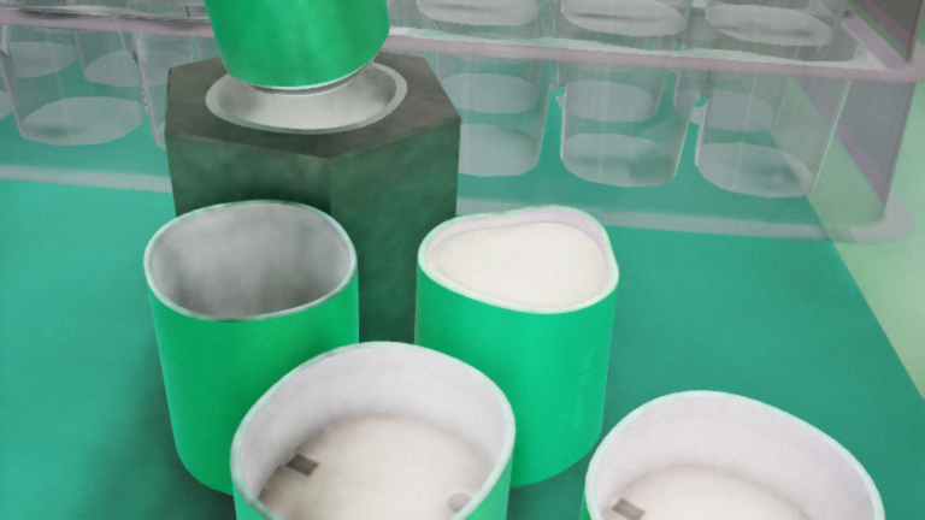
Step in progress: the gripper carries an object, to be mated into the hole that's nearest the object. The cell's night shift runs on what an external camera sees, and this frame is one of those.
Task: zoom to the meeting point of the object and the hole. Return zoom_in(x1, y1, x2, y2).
zoom_in(130, 0, 500, 370)
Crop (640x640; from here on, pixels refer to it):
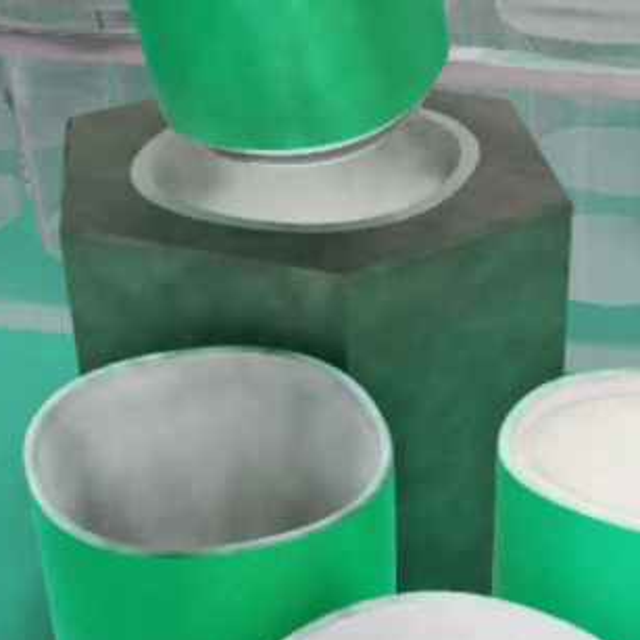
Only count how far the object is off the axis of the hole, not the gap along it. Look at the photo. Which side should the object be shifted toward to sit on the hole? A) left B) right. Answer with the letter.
A
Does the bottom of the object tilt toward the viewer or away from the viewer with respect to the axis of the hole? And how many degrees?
8.5 deg away
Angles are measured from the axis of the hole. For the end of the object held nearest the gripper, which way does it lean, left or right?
left
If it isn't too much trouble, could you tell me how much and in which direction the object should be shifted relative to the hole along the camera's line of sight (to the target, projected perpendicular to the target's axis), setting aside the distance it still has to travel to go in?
4.6 mm toward the camera
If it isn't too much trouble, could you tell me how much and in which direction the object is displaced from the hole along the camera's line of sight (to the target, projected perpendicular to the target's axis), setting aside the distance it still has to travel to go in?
4.6 mm away from the camera
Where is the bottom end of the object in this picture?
(315, 107)
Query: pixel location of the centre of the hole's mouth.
(310, 155)
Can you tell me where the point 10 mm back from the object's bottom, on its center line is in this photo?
(295, 18)
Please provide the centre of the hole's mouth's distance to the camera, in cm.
16.0 cm
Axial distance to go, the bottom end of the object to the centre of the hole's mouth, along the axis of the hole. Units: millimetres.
3.4 mm
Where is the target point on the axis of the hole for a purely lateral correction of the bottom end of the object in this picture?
(308, 124)
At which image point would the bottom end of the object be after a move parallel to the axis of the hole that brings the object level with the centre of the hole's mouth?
(316, 138)
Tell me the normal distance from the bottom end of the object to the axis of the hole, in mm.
4.7
